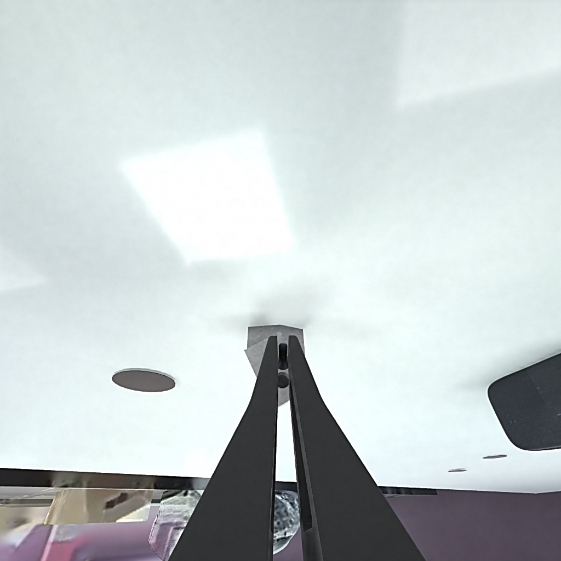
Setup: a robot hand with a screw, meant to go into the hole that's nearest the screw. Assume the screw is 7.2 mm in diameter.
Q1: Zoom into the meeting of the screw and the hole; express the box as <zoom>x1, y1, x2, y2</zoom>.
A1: <zoom>230, 320, 330, 420</zoom>
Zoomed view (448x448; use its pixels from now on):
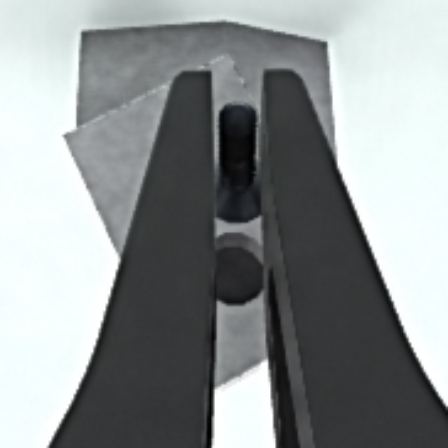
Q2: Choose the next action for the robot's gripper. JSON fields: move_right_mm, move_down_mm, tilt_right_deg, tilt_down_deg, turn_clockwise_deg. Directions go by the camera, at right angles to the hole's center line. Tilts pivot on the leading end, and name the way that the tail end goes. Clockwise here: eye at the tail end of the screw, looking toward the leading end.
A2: {"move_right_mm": 0.4, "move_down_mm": 3.0, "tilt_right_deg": 0, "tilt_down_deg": 11, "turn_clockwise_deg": 0}
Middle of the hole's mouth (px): (234, 268)
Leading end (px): (236, 189)
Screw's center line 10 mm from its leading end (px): (237, 148)
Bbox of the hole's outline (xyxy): [199, 232, 269, 305]
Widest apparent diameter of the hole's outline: 74 px
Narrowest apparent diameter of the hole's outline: 69 px
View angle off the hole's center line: 8 degrees
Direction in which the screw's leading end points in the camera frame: [0.00, 0.61, 0.79]
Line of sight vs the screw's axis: 22 degrees
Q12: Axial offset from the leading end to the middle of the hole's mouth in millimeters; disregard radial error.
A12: Hard to tell from nearly end-on: about 32 to 49 mm. A look from the side would help.
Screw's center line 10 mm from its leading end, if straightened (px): (237, 168)
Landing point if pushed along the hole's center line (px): (231, 243)
